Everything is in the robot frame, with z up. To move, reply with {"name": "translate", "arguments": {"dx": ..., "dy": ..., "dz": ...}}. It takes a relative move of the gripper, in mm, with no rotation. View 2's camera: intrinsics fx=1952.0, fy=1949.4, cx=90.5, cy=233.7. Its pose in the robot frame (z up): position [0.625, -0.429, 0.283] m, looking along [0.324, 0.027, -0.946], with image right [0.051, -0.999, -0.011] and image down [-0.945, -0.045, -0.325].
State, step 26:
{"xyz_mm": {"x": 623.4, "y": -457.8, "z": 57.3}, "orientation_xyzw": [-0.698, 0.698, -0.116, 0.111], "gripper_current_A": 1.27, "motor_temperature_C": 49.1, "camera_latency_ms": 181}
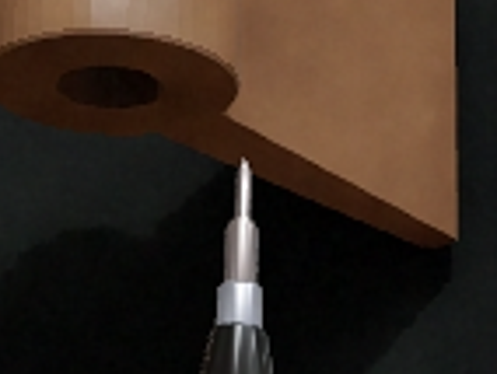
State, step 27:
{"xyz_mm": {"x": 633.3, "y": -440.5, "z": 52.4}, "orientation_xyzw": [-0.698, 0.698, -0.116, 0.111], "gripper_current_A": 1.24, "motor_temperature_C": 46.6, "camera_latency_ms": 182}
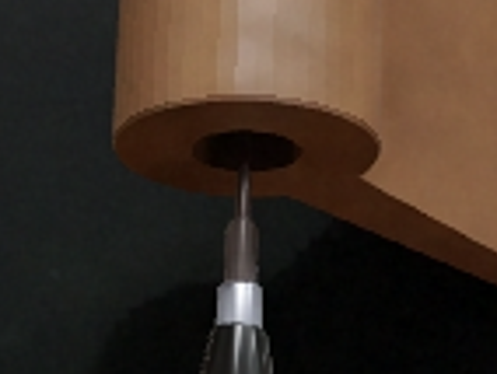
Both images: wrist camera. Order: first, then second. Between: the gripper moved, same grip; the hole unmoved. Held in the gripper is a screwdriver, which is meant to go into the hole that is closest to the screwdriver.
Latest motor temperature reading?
46.6 C
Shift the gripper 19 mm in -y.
{"name": "translate", "arguments": {"dx": 0.0, "dy": -19.0, "dz": 0.0}}
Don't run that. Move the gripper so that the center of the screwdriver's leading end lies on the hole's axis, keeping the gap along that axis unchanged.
{"name": "translate", "arguments": {"dx": 0.0, "dy": -0.1, "dz": 2.2}}
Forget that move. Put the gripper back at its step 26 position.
{"name": "translate", "arguments": {"dx": -9.9, "dy": -17.3, "dz": 4.9}}
